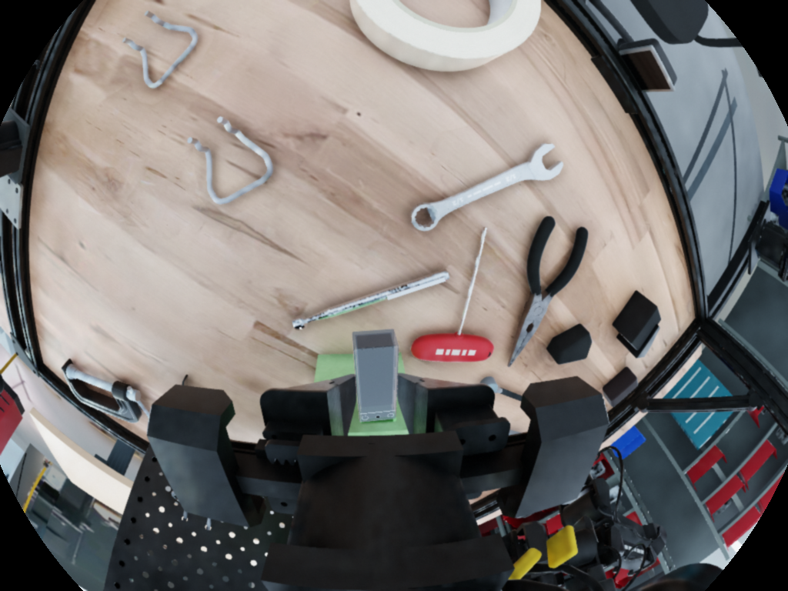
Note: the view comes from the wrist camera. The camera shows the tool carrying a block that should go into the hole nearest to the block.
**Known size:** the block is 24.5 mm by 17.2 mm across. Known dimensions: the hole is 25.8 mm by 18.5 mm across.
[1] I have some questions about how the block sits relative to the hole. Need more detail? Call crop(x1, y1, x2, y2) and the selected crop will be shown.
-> crop(300, 310, 460, 470)
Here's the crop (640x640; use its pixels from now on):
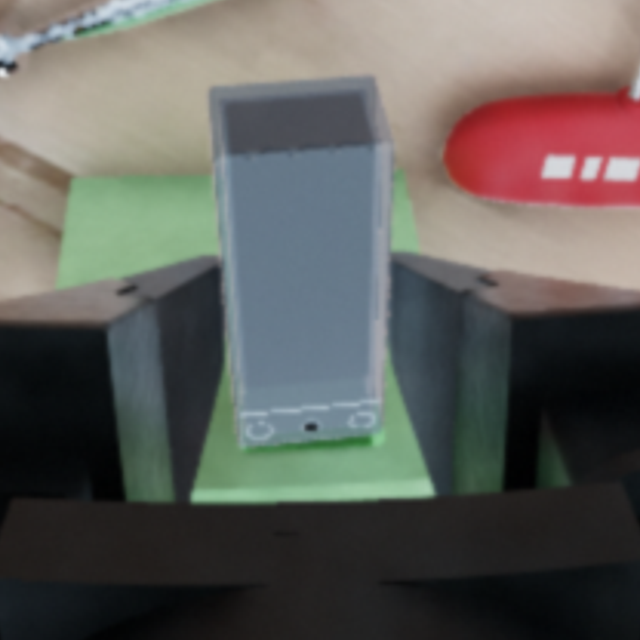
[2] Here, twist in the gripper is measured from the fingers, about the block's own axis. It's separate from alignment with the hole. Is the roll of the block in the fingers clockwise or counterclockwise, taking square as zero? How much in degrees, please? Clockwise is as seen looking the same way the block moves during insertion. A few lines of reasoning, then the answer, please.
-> Across its leading end, its midline runs from (234, 412) to (375, 398)
Square in the fingers, that would run from (233, 406) to (376, 403)
So it's rolled about 6° counterclockwise
Final answer: Counterclockwise, 6°
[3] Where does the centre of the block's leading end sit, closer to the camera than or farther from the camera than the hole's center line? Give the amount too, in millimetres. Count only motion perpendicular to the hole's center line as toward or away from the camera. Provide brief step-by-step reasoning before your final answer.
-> Leading end at (305, 405), hole at (309, 409)
Gap along the axis ≈ 10.5 mm
Pushed straight in, it lands at (305, 441)
Its miss has a component of 31.9 px closer to the camera
Scale that way ≈ 4.3 px/mm
Offset = 31.9 / 4.3 = 7.4 mm
Final answer: Closer, 7.4 mm
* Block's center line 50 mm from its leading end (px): (299, 189)
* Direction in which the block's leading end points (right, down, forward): [-0.02, 0.88, 0.48]
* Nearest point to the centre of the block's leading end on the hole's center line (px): (309, 373)
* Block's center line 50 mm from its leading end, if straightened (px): (303, 190)
